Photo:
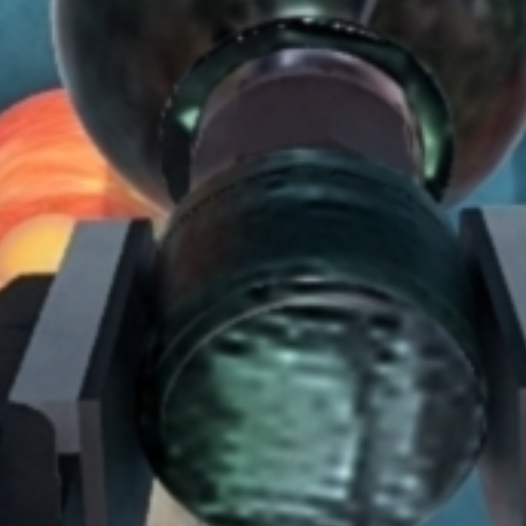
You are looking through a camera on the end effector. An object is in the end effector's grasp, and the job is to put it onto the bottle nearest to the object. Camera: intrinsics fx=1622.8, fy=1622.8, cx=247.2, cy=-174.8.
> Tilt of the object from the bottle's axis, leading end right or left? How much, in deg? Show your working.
Leading end at (307, 285)
10 mm back along its center line: (310, 357)
If it were straight, that would be at (309, 356)
The difference has a component of 1.0 px right
At about 11.74 px/mm, that's 1.0 / 11.74 = 0.1 mm
Its back end leans asin(0.1 / 10) = 1° that way, so its leading end points left
Final answer: 1° left
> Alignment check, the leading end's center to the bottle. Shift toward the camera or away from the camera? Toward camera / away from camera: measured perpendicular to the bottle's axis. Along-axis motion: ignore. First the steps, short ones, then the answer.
Leading end at (307, 285), bottle at (308, 244)
Gap along the axis ≈ 11.0 mm
Pushed straight on, it lands at (305, 216)
Its miss has a component of 28.3 px toward the camera
Scale that way ≈ 8.73 px/mm
Offset = 28.3 / 8.73 = 3.2 mm
Final answer: Away
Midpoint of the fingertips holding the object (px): (310, 341)
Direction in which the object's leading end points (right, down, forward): [0.01, -0.35, 0.94]
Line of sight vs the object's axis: 36°
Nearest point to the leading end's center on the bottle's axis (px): (310, 314)
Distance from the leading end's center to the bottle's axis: 3.2 mm
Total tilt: 1°
